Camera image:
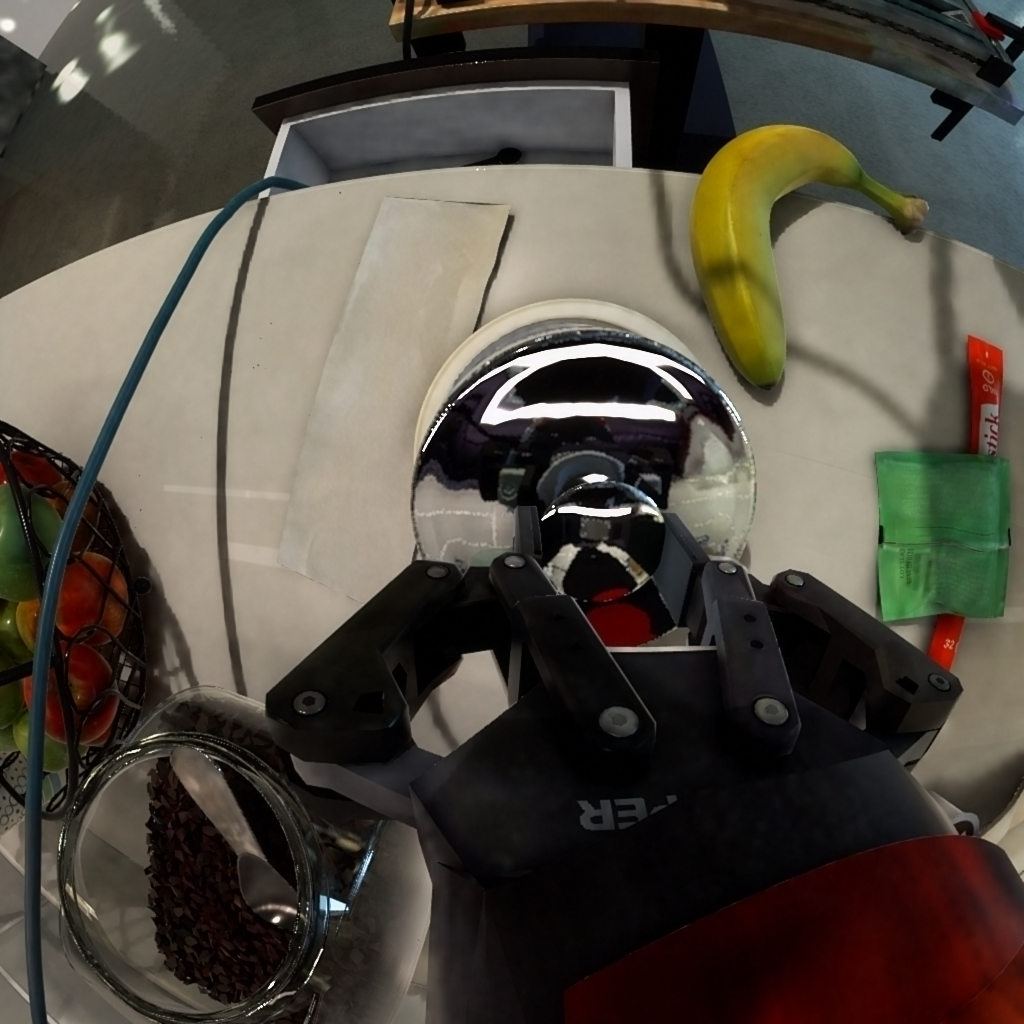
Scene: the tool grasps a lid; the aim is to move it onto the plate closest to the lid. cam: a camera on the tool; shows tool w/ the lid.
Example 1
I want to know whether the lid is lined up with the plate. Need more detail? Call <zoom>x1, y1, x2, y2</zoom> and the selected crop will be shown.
<zoom>260, 260, 890, 890</zoom>
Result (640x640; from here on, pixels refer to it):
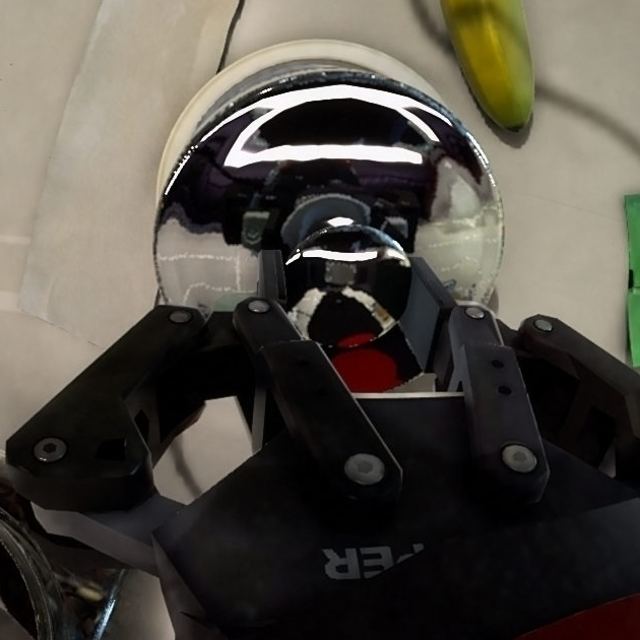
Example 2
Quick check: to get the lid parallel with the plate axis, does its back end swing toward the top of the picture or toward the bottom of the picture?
Up
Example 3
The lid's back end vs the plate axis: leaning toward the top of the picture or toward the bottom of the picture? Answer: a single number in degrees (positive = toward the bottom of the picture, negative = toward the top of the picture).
+21
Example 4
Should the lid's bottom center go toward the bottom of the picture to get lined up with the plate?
No
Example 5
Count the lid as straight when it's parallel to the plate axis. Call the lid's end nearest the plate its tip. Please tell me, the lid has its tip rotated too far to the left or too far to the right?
Too far to the left.
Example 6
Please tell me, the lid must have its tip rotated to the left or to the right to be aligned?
To the right.
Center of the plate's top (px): (316, 194)
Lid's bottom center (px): (329, 241)
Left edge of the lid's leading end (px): (161, 249)
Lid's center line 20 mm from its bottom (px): (337, 261)
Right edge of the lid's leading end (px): (486, 234)
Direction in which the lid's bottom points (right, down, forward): [0.01, -0.39, 0.92]
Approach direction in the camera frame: [0.15, -0.03, 0.99]
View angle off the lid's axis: 22°
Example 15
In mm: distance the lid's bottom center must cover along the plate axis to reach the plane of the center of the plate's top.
Unclear when looking along the axis: roughly 15 to 39 mm. A look from the side would help.
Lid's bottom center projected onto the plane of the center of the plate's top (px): (330, 240)
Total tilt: 22°
